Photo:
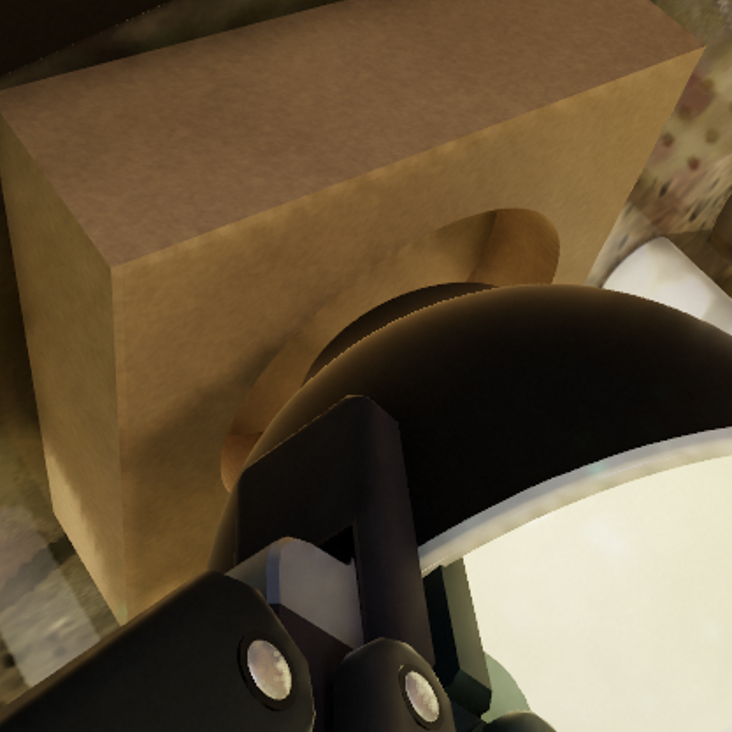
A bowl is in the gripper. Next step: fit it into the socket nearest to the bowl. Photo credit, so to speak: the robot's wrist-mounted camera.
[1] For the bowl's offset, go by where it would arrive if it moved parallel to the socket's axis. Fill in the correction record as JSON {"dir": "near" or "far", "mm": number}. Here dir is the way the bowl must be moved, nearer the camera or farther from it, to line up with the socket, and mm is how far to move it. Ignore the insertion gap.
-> {"dir": "far", "mm": 21.3}

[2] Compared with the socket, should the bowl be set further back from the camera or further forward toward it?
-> Further back

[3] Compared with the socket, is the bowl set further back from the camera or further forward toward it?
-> Further forward

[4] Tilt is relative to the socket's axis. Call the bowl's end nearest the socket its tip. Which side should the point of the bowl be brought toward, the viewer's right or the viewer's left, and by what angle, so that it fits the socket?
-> The viewer's left, 10°

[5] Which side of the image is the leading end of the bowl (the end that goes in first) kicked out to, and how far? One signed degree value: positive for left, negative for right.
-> -10°

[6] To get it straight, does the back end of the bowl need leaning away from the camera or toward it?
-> Away from the camera

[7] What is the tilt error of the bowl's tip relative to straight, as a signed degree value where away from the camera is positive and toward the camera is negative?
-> +19°

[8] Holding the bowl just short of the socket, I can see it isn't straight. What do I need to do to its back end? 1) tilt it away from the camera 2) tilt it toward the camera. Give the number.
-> 1
